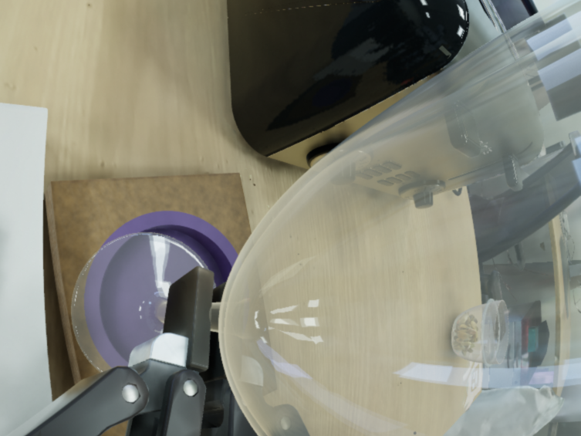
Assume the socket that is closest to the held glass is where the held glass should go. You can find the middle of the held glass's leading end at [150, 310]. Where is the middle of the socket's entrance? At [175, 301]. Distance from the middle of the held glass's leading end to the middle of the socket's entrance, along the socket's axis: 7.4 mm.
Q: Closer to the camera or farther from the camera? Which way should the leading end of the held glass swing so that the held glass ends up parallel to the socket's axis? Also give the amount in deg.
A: 1 degree closer

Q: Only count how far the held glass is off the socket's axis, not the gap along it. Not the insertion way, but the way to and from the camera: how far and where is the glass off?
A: 17.3 mm too close to the camera

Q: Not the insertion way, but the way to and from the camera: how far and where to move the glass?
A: 17.3 mm farther from the camera

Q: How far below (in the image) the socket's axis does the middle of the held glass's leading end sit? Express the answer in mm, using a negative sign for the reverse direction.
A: 6.4

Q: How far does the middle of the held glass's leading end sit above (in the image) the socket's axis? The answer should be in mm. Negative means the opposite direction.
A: -6.4
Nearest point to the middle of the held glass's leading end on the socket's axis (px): [181, 301]
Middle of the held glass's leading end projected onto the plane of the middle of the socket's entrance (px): [144, 309]
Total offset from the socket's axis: 18.4 mm
